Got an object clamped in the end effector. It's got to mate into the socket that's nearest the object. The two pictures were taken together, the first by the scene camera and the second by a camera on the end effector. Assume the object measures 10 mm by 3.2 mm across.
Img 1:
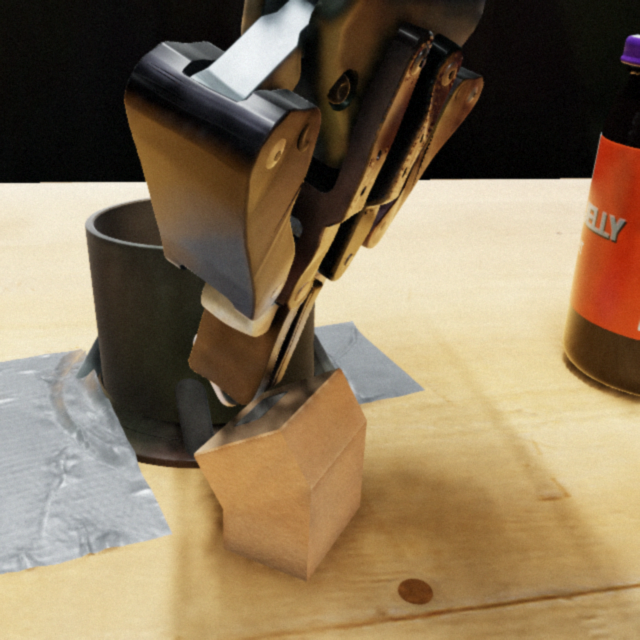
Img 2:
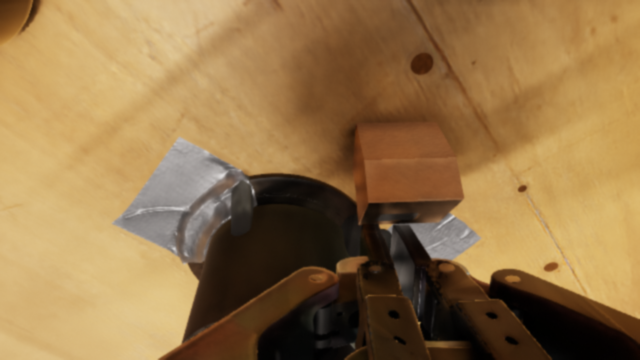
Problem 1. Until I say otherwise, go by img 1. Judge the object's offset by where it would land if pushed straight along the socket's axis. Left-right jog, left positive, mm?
-5.0 mm
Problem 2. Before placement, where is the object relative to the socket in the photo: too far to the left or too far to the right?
It's too far to the left.
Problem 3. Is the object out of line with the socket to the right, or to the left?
left
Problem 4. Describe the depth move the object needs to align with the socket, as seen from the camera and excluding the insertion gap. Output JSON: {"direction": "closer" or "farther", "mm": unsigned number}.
{"direction": "closer", "mm": 11.5}
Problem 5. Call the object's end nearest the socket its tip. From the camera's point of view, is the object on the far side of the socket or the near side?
The far side
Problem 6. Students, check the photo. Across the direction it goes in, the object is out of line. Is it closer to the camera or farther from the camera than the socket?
Farther
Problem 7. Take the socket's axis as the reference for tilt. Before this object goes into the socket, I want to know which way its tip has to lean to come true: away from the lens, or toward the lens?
Away from the lens
